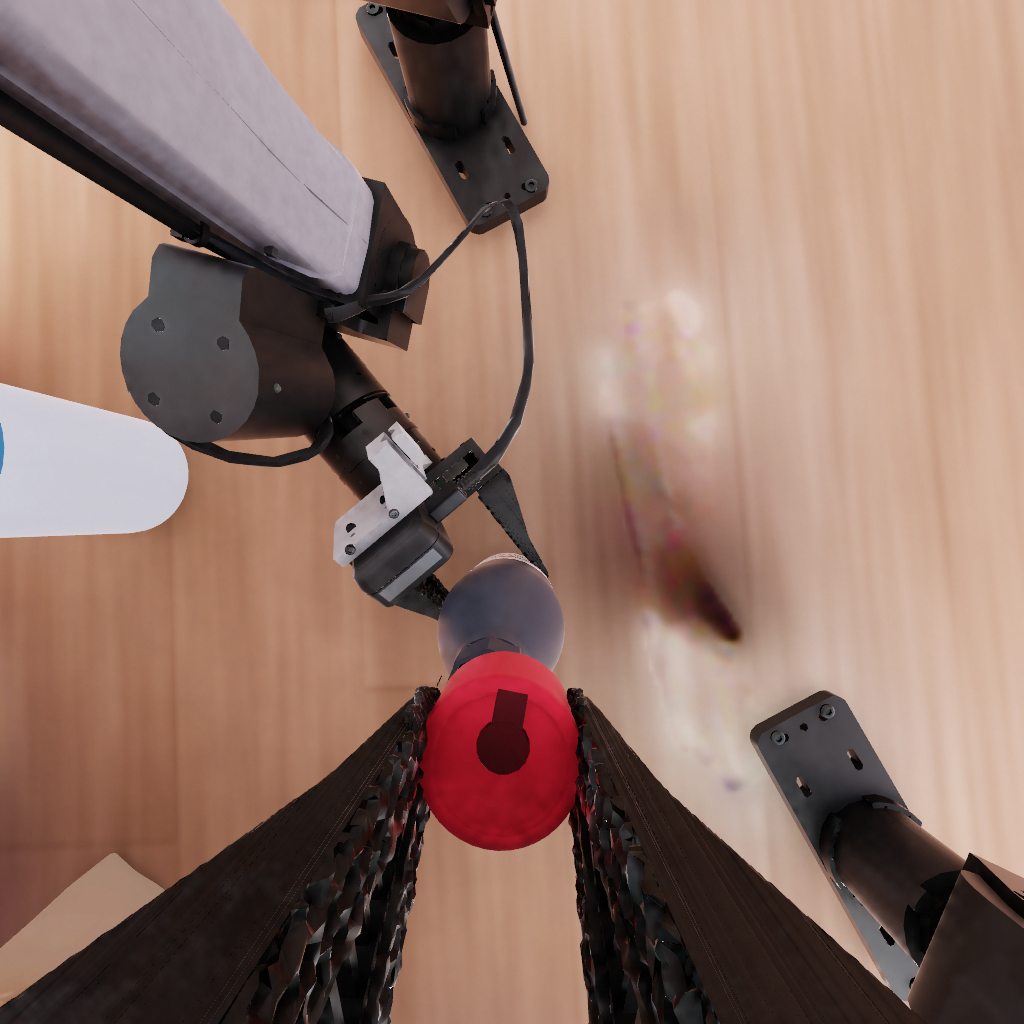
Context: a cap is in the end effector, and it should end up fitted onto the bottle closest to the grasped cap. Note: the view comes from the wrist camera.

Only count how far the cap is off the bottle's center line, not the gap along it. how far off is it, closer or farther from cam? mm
closer, 4.8 mm

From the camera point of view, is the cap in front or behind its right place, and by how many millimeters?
In front, 4.8 mm

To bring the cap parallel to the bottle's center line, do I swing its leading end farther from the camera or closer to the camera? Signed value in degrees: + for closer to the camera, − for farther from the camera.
2

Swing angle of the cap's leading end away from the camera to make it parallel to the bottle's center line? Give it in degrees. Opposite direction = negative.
-2

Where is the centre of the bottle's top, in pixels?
(487, 694)

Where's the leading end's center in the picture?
(503, 720)

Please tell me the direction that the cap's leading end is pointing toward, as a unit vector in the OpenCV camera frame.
[0.02, 0.08, 1.00]

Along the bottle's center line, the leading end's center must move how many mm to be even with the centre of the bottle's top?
24.3 mm

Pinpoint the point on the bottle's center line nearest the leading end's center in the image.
(478, 736)

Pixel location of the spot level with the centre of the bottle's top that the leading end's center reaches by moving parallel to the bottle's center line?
(507, 681)
